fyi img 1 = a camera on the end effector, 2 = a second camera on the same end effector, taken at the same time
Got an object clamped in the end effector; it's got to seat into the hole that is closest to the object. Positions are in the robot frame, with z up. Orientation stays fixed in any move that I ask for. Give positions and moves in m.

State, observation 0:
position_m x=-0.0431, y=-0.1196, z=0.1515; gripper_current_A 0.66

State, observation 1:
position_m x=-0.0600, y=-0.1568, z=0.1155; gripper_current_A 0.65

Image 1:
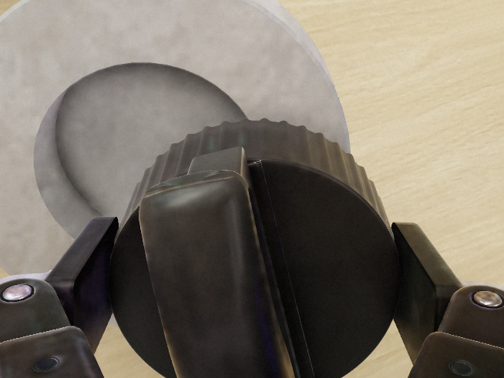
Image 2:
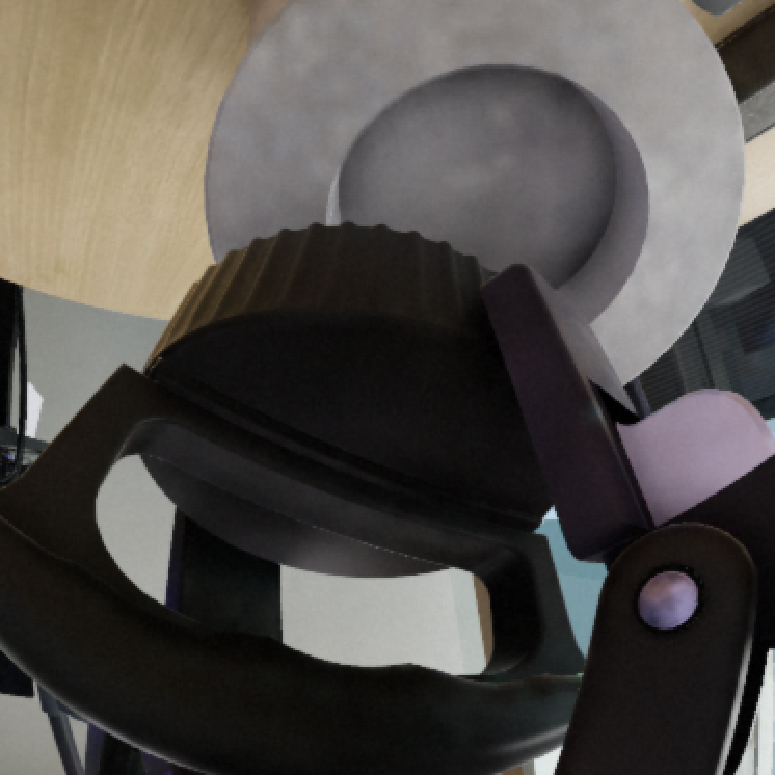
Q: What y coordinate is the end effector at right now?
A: -0.1568 m
